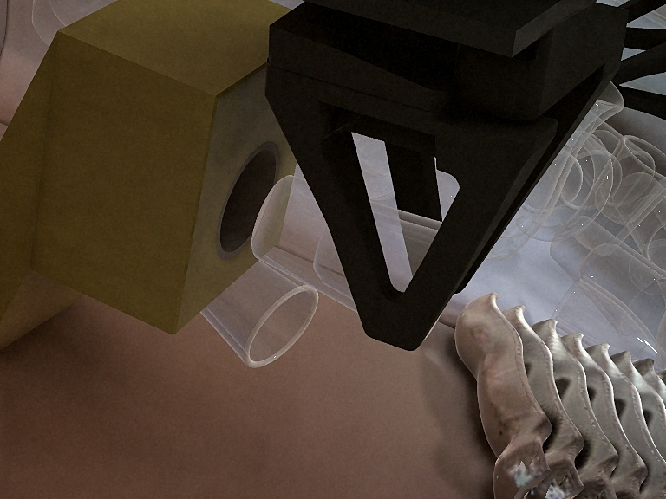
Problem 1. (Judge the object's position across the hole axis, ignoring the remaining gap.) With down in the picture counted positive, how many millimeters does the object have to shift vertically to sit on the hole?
-1.1 mm

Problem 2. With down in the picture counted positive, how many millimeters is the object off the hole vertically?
1.1 mm

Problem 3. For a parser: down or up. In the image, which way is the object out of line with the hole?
down

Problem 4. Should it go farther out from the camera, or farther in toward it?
Farther in toward the camera, 3.0 mm.
